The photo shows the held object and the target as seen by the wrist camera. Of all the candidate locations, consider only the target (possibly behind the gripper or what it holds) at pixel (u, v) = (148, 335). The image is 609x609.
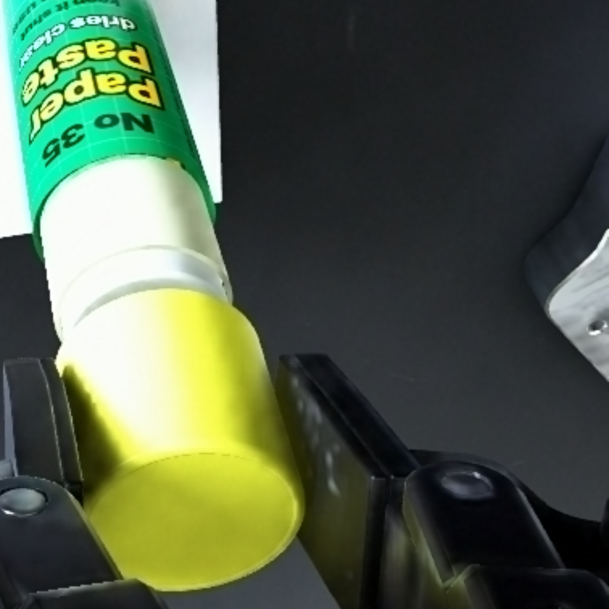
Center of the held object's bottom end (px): (157, 366)
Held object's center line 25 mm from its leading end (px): (185, 500)
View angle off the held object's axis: 45 deg
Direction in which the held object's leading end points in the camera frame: [-0.04, -0.63, 0.77]
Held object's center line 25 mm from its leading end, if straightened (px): (189, 507)
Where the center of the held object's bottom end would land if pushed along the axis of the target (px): (152, 348)

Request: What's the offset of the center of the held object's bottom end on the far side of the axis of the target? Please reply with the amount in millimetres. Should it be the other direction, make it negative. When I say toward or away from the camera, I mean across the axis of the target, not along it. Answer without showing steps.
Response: 3.0

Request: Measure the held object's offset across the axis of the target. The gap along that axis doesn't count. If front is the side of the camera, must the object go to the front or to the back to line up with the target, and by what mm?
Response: To the front, 3.0 mm.

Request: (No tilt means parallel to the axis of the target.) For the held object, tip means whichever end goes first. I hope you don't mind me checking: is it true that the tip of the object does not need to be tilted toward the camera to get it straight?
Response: No
